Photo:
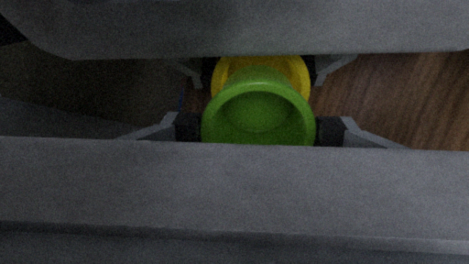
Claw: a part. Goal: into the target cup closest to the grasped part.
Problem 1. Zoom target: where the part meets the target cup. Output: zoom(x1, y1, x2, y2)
zoom(170, 0, 340, 170)
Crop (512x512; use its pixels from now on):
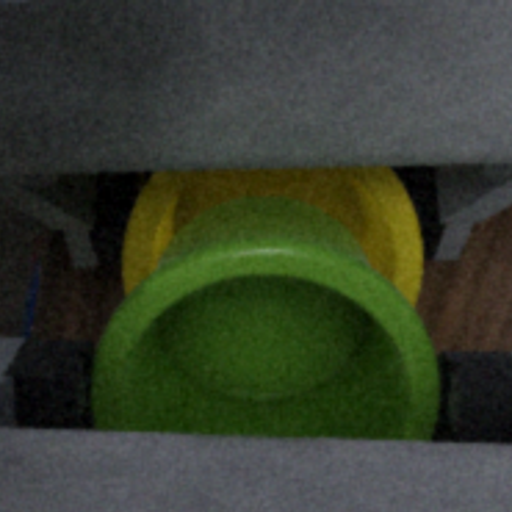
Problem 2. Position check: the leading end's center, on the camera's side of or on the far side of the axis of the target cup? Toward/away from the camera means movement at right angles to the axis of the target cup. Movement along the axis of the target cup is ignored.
Far side
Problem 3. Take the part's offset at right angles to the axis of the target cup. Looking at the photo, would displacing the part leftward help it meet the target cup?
No
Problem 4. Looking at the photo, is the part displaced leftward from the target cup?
Yes
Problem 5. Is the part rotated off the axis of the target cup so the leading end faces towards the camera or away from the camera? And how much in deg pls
6 degrees towards
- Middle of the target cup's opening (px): [271, 273]
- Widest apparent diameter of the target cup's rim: 246 px
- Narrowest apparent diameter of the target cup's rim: 233 px
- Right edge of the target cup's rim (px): [395, 263]
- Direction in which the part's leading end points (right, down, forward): [0.06, -0.50, 0.86]
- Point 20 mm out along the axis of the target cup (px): [274, 308]
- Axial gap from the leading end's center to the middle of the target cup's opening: 6.4 mm
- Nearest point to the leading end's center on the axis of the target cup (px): [272, 283]
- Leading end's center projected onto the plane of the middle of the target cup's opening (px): [261, 291]
